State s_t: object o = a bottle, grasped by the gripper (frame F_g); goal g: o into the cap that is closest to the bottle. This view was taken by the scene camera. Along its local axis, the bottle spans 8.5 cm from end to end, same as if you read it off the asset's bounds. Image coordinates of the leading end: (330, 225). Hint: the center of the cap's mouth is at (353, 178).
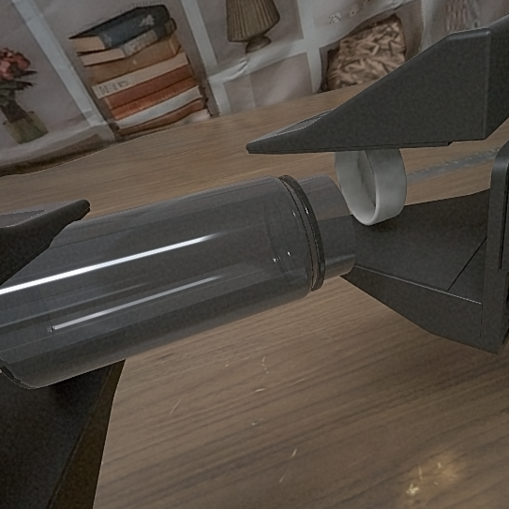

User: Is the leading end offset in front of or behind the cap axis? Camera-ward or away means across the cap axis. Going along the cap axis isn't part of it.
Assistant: In front
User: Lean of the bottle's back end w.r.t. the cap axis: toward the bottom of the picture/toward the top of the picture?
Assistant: Up
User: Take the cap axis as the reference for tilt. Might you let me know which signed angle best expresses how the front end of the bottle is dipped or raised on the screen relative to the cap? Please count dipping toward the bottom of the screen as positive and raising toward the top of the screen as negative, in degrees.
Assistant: +3°
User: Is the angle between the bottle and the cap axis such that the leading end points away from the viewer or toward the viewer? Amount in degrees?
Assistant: Away, 6°
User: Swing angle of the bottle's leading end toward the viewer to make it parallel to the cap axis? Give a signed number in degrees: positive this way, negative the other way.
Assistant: 6
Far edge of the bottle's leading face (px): (313, 228)
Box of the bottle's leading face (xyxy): [309, 173, 356, 273]
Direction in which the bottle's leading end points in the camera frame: [0.92, -0.30, 0.27]
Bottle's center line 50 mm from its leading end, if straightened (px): (165, 282)
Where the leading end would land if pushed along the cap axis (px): (390, 204)
